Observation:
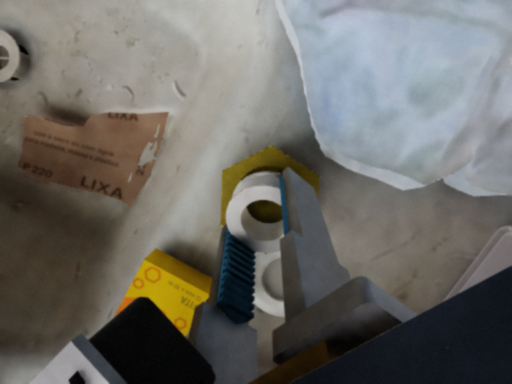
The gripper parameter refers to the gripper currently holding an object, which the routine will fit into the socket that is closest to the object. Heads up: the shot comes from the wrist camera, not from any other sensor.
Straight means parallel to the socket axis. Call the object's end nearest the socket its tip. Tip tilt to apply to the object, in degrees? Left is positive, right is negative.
+5°
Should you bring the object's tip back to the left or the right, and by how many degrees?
The left, 5°
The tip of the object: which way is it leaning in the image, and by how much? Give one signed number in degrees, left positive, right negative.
-5°
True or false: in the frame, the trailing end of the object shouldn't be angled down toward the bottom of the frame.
True
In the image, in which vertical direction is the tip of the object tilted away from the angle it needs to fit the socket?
Up
